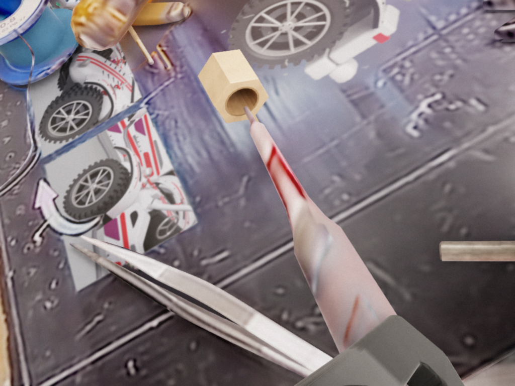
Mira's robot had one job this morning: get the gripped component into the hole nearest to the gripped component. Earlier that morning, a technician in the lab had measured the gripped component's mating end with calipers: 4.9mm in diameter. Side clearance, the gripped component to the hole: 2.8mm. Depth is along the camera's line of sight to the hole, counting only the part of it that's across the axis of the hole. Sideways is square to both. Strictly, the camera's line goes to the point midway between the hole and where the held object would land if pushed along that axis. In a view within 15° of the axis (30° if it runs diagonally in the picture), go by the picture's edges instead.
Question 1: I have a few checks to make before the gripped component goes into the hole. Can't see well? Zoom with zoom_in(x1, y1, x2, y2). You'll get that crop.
zoom_in(190, 60, 320, 190)
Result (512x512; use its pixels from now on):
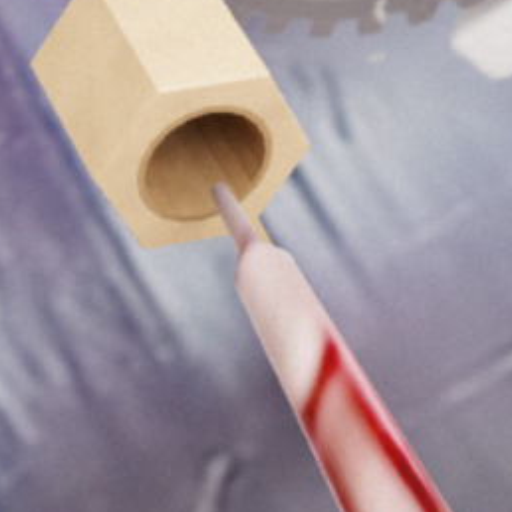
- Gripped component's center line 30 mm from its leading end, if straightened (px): (370, 445)

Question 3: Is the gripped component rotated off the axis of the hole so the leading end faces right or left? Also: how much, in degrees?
Right, 1°
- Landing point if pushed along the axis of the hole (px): (204, 165)
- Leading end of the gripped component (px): (218, 188)
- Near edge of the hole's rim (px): (181, 123)

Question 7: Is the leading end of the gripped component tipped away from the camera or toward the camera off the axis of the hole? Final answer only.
Away
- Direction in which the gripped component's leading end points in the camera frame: [-0.33, -0.67, 0.66]
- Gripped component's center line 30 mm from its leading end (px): (349, 430)
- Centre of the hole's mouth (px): (205, 164)
